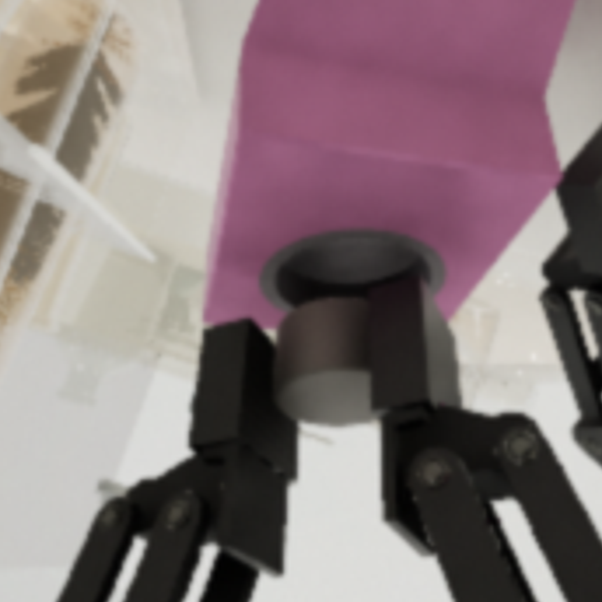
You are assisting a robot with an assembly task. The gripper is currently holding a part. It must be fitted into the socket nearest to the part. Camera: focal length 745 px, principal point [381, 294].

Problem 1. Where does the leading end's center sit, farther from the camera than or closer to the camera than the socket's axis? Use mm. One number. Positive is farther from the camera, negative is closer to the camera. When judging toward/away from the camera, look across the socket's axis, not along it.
0
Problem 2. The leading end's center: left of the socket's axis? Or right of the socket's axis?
Left
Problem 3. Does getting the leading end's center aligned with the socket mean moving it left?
No
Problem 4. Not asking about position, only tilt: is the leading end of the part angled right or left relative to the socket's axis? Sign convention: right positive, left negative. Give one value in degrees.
1.2
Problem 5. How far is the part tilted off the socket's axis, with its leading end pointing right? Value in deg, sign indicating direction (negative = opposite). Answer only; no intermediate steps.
1.2
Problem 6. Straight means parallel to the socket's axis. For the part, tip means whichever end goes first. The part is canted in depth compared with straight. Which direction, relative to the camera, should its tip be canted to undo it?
Toward the camera
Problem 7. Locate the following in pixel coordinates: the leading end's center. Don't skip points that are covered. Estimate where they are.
[340, 330]
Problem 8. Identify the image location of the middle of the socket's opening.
[353, 282]
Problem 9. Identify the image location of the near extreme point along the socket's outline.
[352, 238]
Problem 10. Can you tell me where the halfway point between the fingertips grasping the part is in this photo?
[333, 331]
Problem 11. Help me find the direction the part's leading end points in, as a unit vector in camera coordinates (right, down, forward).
[-0.04, -0.83, 0.56]
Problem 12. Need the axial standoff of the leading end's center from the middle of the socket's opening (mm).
9 mm
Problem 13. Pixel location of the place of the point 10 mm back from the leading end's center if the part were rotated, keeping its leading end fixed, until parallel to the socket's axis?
[343, 389]
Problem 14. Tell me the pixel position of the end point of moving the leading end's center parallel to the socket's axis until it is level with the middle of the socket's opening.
[338, 283]
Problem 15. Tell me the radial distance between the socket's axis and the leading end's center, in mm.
2 mm
